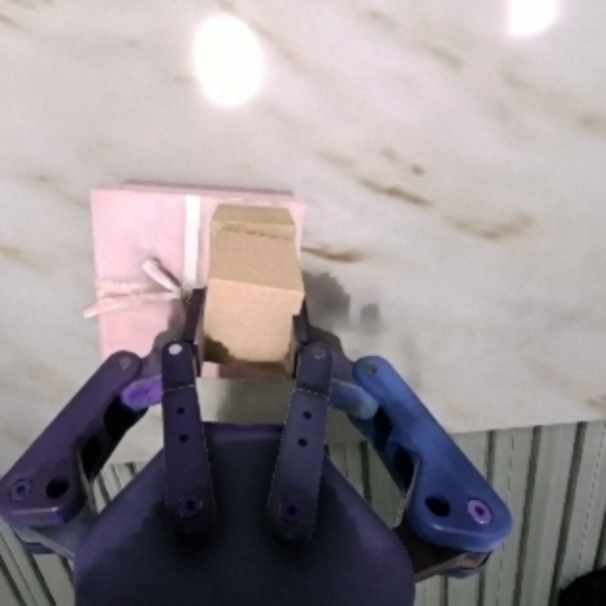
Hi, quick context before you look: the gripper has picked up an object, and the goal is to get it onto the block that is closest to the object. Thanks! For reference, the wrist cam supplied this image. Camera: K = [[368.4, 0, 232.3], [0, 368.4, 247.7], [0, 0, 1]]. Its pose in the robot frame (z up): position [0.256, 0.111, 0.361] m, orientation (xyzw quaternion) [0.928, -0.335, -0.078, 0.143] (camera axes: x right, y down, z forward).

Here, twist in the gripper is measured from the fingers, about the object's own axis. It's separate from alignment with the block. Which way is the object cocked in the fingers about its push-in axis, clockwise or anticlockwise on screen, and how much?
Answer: clockwise, 10°
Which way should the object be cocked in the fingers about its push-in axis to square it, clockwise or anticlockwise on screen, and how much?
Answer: anticlockwise, 10°
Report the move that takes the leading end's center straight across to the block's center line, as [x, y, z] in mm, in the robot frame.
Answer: [0.6, 0.5, 0.0]
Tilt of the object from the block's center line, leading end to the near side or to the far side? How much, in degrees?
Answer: Near side, 10 deg
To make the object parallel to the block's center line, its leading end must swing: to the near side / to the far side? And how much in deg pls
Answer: Far side, 10 deg
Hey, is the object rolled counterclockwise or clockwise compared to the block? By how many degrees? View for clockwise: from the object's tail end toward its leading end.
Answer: Clockwise, 6 deg
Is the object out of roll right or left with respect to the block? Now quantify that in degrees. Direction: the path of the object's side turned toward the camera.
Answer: Right, 6 deg
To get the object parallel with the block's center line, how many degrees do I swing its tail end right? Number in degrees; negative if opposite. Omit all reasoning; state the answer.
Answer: 1
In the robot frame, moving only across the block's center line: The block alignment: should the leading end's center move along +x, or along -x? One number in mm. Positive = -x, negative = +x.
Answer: -1
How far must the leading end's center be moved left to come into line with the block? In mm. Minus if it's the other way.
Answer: 0
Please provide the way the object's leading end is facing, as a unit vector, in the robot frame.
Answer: [0.12, 0.13, -0.98]
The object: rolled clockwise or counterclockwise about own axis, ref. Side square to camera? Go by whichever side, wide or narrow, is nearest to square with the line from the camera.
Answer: Clockwise
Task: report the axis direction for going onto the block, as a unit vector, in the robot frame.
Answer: [0.00, 0.00, -1.00]
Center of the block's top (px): [250, 266]
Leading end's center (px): [249, 272]
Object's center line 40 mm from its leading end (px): [248, 317]
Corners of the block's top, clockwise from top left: [209, 220], [297, 225], [287, 310], [206, 304]
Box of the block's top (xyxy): [206, 220, 297, 310]
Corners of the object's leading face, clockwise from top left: [218, 228], [295, 240], [277, 311], [208, 300]
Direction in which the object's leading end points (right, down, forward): [0.06, -0.48, 0.88]
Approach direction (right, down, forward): [0.05, -0.32, 0.95]
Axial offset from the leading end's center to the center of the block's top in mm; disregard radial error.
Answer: Hard to tell at this size: probably 0 to 22 mm. A closer look would help.
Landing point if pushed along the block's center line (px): [249, 268]
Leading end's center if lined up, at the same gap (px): [249, 271]
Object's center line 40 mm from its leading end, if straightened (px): [249, 305]
